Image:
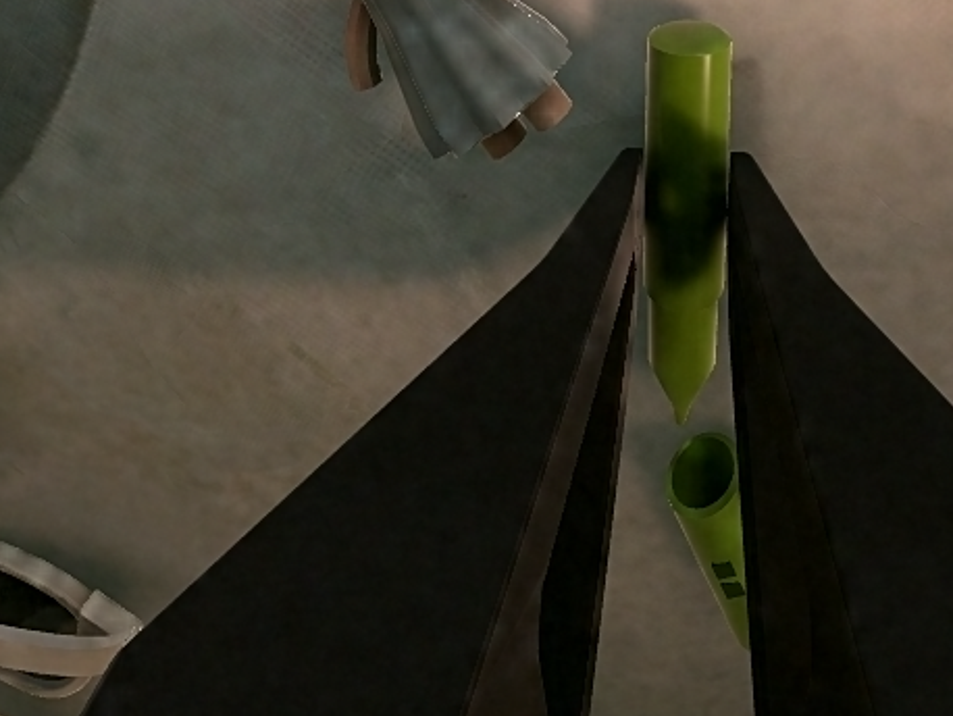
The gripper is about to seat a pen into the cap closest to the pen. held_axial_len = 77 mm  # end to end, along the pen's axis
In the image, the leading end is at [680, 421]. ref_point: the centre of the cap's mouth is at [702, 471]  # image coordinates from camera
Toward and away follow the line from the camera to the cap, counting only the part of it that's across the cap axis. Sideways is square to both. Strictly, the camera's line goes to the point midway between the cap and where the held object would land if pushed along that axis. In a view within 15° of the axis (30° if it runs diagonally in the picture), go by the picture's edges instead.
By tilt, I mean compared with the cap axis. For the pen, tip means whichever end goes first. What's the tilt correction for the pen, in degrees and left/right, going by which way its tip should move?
20° right

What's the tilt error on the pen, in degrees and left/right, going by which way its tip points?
20° left

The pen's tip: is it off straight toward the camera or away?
Away, by 10°.

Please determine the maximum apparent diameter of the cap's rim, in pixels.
75 px

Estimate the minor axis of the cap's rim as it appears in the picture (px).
58 px

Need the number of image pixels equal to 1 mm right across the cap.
5.7

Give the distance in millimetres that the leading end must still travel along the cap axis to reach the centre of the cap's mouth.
13 mm
